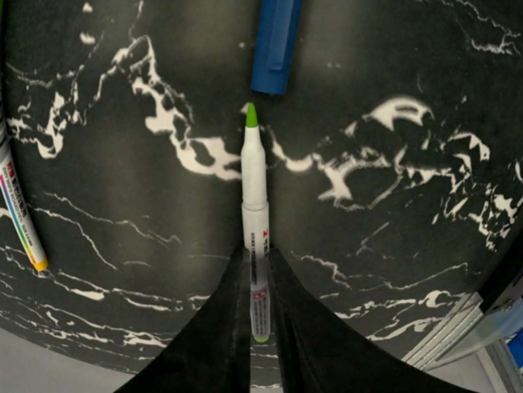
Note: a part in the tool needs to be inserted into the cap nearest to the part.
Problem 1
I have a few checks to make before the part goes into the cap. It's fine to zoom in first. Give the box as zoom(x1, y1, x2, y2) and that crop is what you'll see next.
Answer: zoom(200, 40, 350, 190)
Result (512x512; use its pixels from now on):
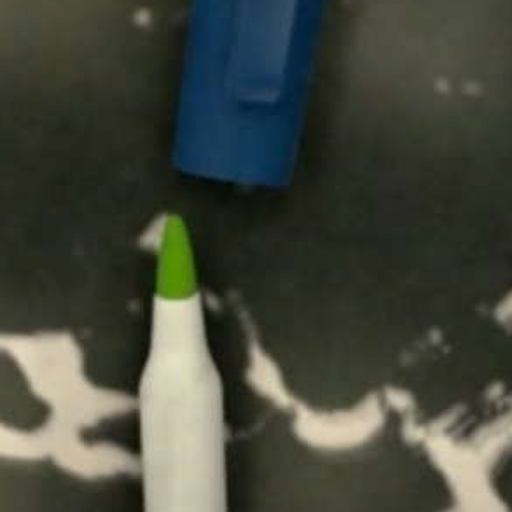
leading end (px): (174, 215)
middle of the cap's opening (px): (231, 173)
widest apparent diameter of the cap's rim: 103 px
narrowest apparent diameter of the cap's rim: 13 px
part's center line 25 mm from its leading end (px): (183, 459)
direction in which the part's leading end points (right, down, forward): [-0.02, -0.86, -0.52]
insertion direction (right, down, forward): [0.14, -0.85, -0.51]
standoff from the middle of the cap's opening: 4.5 mm
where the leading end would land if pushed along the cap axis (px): (180, 167)
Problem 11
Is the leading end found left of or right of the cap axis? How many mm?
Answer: left, 4.6 mm
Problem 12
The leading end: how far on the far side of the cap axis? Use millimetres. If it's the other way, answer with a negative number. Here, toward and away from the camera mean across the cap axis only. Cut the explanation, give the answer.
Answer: -0.9
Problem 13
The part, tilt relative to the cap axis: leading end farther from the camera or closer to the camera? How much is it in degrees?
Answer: closer, 1°
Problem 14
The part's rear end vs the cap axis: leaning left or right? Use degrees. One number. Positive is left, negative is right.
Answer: -10
